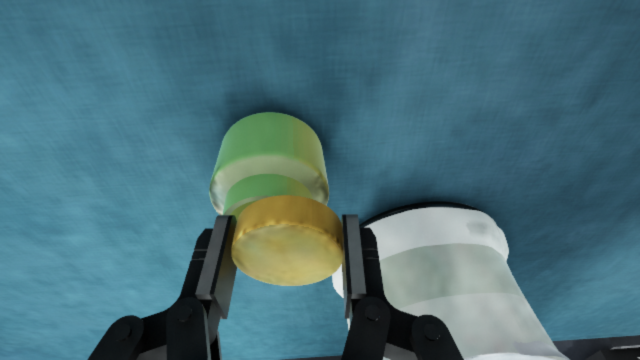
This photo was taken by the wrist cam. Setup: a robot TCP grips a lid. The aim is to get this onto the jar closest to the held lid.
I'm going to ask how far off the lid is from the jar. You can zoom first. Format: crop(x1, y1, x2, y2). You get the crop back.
crop(160, 120, 390, 350)
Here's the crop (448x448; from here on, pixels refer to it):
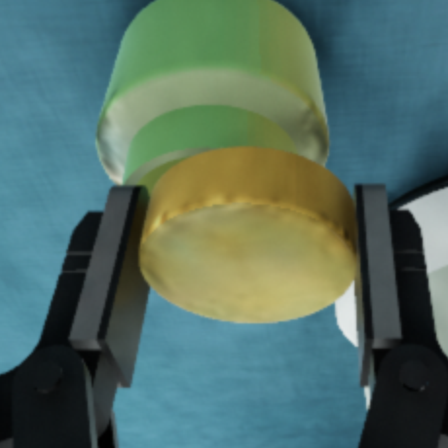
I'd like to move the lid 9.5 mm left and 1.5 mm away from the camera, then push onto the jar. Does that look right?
No. Swing the lid's rear end 3.5° right, pivoting on its leading end. Then make that move, and guide it straight on.
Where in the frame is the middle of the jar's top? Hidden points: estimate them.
(212, 208)
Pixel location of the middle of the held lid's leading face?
(252, 215)
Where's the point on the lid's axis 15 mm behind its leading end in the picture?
(248, 271)
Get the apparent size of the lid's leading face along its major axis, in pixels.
205 px
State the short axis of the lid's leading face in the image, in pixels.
125 px
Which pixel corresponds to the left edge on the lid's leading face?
(149, 209)
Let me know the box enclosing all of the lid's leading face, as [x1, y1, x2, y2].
[149, 145, 354, 271]
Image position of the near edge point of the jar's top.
(211, 146)
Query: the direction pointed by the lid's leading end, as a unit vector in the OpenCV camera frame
[0.00, -0.70, 0.71]
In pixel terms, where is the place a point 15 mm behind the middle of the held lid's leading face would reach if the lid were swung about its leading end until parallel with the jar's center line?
(253, 271)
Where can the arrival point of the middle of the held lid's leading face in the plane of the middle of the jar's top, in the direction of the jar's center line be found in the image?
(252, 204)
